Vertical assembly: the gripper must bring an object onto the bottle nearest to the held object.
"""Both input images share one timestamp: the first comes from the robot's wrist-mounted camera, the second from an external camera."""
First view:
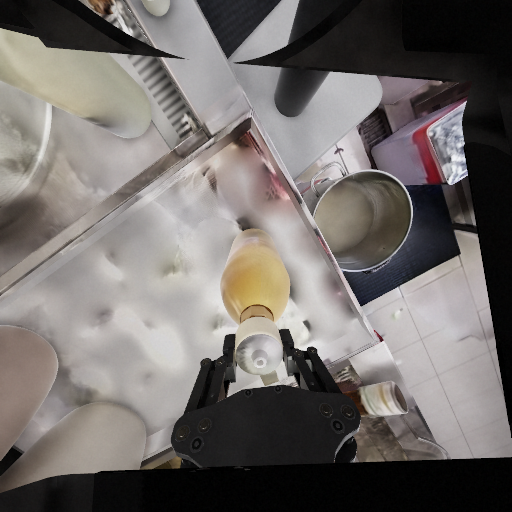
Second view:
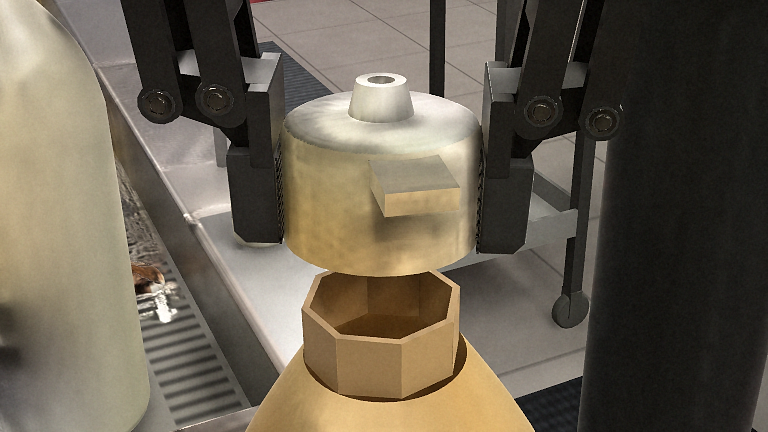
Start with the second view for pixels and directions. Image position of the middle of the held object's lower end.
(381,236)

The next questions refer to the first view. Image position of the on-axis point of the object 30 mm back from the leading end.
(259,361)

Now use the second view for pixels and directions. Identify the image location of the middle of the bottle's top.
(382,297)

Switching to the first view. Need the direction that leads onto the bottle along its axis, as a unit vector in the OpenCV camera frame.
[-0.04, -0.29, 0.96]

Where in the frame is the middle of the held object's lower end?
(257,335)

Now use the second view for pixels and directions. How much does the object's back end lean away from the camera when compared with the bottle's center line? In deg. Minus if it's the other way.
5

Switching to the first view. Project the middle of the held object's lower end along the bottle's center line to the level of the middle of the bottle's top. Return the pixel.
(256,326)

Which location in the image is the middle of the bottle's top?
(257,328)

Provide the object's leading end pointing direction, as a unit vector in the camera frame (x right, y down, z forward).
[-0.04, -0.21, 0.98]

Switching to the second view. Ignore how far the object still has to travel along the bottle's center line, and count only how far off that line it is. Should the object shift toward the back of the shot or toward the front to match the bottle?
Toward the front

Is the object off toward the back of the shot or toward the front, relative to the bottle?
Toward the back

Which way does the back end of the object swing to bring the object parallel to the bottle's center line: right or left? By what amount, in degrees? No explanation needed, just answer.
Left, 1°

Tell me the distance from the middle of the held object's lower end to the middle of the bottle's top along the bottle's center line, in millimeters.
12.5 mm

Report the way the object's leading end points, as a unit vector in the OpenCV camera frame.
[0.00, 0.91, 0.40]

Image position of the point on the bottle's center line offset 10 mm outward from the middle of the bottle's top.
(381,253)

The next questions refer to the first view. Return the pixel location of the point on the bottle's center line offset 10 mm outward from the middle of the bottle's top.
(257,335)

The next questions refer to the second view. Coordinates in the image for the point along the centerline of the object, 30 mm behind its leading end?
(380,83)

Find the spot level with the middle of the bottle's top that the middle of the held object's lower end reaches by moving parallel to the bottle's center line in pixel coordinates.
(382,291)

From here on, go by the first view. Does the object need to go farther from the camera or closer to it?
Farther from the camera, by 1.9 mm.

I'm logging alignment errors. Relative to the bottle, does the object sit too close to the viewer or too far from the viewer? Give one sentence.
It sits too close to the viewer.
